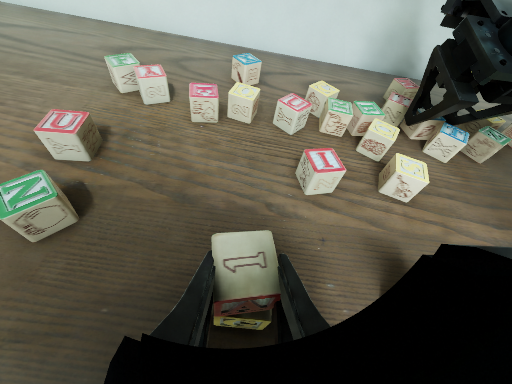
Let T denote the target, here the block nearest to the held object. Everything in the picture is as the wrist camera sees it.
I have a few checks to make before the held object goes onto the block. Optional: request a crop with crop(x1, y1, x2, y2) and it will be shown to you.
crop(160, 240, 290, 370)
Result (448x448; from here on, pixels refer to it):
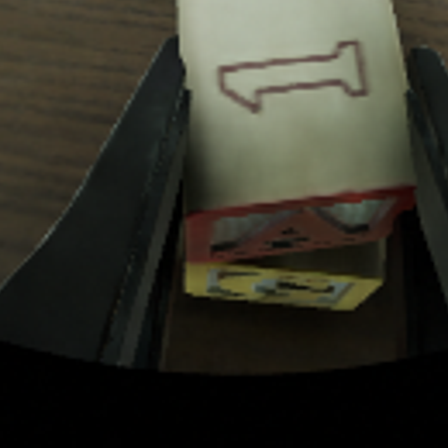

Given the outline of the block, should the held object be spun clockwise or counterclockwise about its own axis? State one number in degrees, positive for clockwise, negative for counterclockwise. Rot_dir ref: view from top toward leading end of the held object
12

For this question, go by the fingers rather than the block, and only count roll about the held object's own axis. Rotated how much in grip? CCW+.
+9°

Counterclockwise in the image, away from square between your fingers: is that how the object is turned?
Yes

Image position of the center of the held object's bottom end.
(277, 147)

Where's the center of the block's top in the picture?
(295, 163)

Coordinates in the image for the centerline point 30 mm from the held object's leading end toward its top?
(298, 74)

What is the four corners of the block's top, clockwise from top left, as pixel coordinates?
(219, 60), (387, 80), (383, 282), (186, 262)

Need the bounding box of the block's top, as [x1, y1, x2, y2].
[186, 60, 387, 282]

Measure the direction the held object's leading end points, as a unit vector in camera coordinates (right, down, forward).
[-0.15, 0.62, 0.77]

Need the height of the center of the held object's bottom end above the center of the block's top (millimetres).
2.0 mm

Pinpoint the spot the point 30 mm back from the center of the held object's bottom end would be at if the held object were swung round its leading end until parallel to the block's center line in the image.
(297, 75)

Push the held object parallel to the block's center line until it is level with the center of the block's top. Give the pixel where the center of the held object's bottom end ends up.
(275, 151)

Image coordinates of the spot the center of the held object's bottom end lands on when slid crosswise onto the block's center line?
(296, 159)

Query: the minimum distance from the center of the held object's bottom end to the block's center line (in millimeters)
3.6 mm
